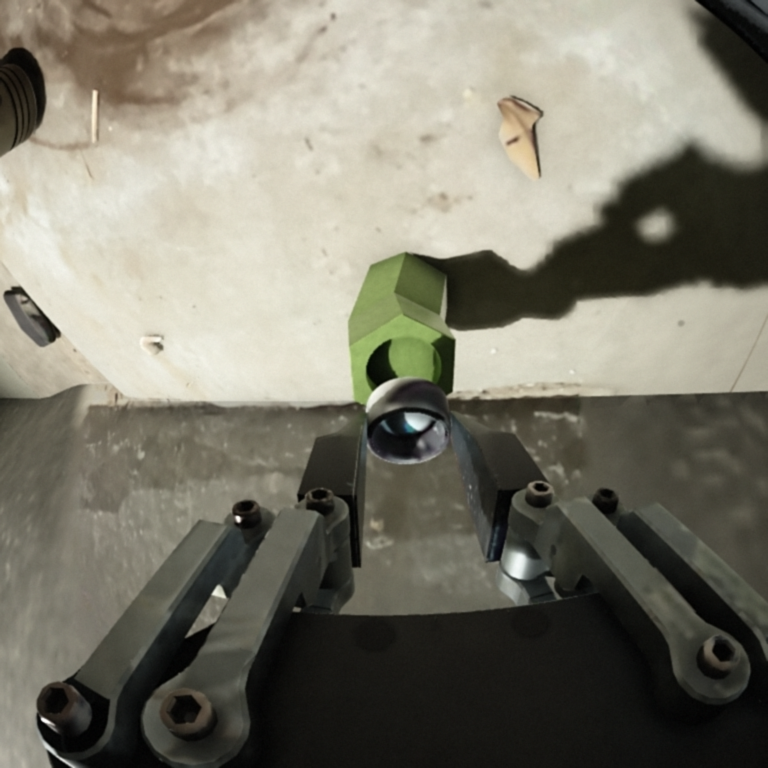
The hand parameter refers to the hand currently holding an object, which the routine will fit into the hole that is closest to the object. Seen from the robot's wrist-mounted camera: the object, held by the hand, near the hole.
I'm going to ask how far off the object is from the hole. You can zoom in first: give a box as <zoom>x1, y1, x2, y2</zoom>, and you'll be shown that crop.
<zoom>310, 270, 500, 460</zoom>
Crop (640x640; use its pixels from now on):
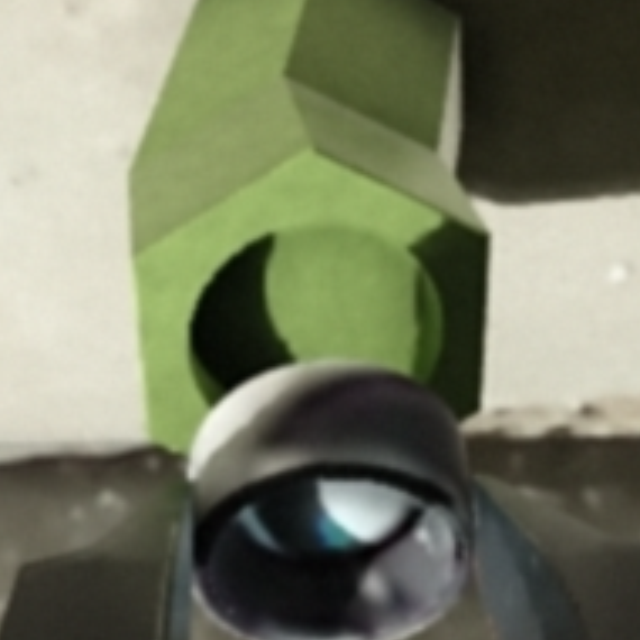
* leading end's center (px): (327, 458)
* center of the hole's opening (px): (316, 341)
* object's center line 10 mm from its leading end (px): (333, 527)
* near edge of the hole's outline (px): (283, 227)
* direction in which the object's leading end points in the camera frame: [-0.01, -0.67, 0.74]
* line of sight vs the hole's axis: 29.3 degrees
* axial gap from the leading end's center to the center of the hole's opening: 18 mm
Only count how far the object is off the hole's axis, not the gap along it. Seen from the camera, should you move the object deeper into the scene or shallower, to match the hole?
Shallower
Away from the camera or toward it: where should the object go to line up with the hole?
Toward it
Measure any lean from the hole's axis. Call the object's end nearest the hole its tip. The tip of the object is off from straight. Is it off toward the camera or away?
toward
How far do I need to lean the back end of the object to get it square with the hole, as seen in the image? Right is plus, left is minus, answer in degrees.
7.8°
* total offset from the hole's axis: 5 mm
